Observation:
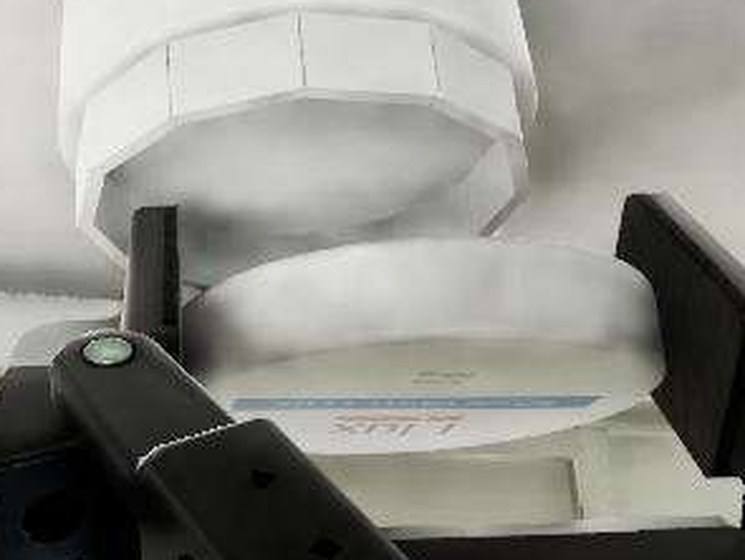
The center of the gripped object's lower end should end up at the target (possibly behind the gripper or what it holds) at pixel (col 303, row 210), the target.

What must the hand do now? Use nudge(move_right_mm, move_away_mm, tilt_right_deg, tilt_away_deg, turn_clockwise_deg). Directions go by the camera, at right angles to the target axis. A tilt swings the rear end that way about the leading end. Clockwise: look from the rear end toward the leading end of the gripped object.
nudge(-11.7, -17.3, 2, -3, 0)
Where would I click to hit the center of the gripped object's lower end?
(405, 318)
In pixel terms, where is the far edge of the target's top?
(319, 292)
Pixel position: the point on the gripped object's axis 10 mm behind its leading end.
(412, 389)
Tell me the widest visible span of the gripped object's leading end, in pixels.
481 px
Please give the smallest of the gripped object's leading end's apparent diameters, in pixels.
140 px
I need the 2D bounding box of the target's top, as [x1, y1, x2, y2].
[78, 89, 532, 294]
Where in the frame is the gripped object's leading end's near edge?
(406, 233)
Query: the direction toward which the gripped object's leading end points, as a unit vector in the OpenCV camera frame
[-0.04, -0.94, 0.33]
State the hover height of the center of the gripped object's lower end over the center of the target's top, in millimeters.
9.6 mm
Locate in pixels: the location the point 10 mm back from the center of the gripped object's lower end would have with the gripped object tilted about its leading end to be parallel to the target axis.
(414, 388)
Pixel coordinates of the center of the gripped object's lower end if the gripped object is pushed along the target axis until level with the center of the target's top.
(397, 254)
